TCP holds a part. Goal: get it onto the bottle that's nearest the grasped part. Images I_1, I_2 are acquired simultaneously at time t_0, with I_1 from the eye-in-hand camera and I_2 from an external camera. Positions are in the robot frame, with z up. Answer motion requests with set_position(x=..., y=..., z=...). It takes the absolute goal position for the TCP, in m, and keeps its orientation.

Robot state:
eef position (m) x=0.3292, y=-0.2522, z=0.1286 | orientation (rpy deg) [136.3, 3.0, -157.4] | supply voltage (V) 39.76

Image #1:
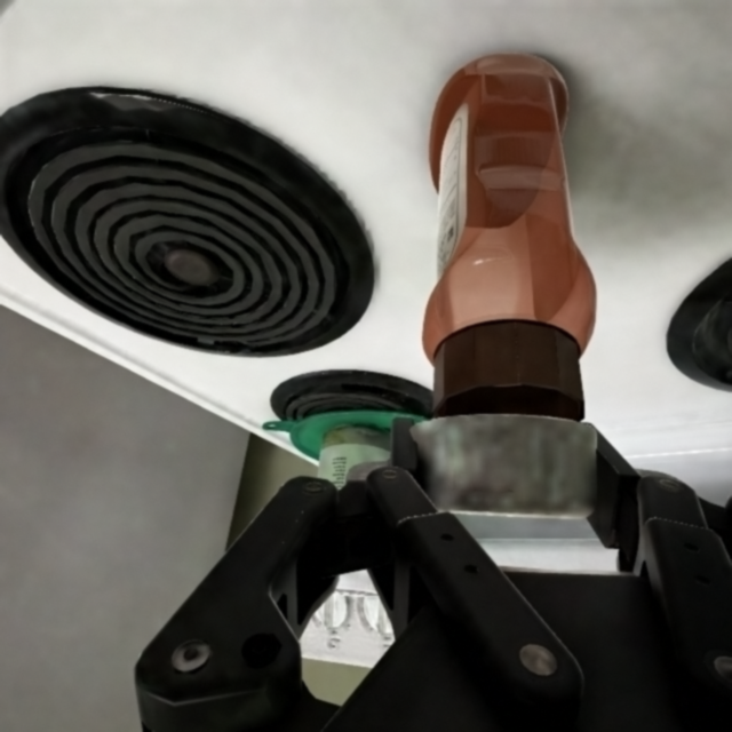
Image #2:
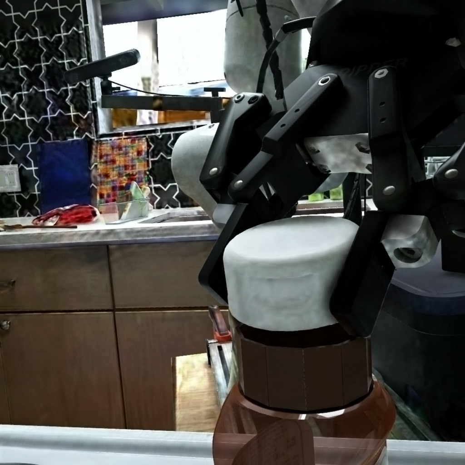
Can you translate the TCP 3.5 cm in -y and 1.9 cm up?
set_position(x=0.3292, y=-0.2872, z=0.1476)

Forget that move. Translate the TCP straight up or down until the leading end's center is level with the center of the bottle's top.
set_position(x=0.3292, y=-0.2522, z=0.1197)
